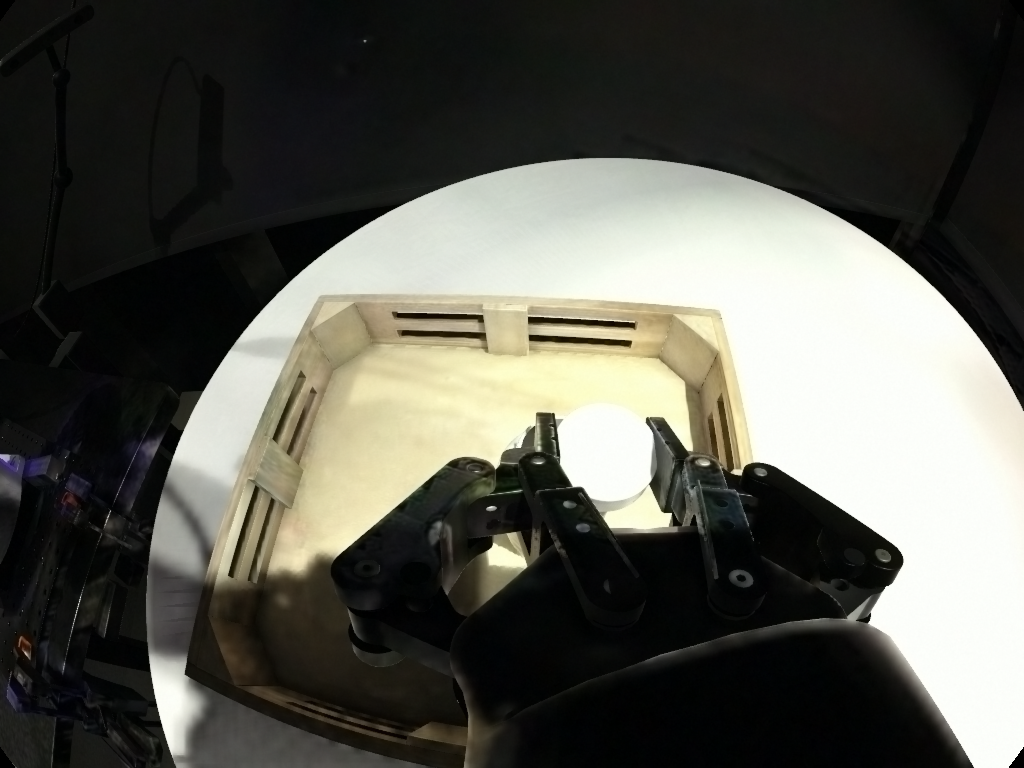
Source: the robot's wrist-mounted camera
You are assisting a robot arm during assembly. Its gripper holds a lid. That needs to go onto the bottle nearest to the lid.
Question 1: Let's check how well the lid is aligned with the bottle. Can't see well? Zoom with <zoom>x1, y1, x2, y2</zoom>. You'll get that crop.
<zoom>510, 350, 760, 600</zoom>
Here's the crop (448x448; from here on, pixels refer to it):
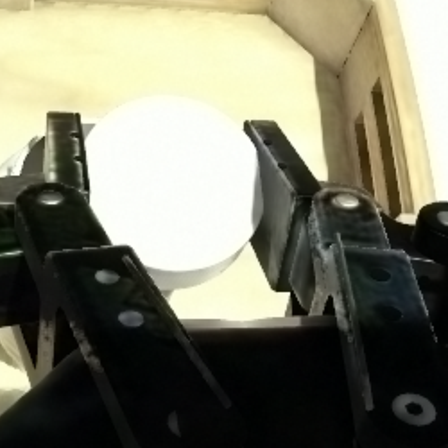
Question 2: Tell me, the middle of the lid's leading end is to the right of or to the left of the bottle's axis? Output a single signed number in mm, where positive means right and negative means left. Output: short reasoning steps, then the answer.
Lower end at [163, 200], bottle at [89, 182]
Gap along the axis ≈ 6.8 mm
Pushed straight on, it lands at [159, 213]
Its miss has a component of 75.2 px right
Scale that way ≈ 4.47 px/mm
Offset = 75.2 / 4.47 = 16.8 mm
So: 16.8
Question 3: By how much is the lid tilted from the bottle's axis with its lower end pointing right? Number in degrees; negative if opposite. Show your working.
Lower end at [163, 200]
10 mm back along its center line: [172, 180]
If it were straight, that would be at [169, 180]
The difference has a component of 2.8 px right
At about 4.91 px/mm, that's 2.8 / 4.91 = 0.6 mm
Its upper end leans asin(0.6 / 10) = 3° that way, so its lower end points left
So: -3
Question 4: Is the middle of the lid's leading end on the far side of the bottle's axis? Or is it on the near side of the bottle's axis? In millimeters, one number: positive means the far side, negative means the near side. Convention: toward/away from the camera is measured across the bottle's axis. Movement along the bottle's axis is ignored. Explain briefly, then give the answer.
Lower end at [163, 200], bottle at [89, 182]
Gap along the axis ≈ 6.8 mm
Pushed straight on, it lands at [159, 213]
Its miss has a component of 18.7 px to the near side
Scale that way ≈ 4.04 px/mm
Offset = 18.7 / 4.04 = 4.6 mm
So: -4.6
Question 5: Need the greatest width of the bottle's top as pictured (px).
155 px
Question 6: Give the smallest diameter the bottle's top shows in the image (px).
136 px
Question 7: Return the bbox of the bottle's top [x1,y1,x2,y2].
[11, 115, 165, 254]
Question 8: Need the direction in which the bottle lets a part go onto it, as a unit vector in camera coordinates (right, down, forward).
[0.05, 0.58, 0.81]
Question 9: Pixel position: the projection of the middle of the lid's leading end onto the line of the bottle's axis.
[90, 168]
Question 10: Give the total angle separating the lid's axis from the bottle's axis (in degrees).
3°
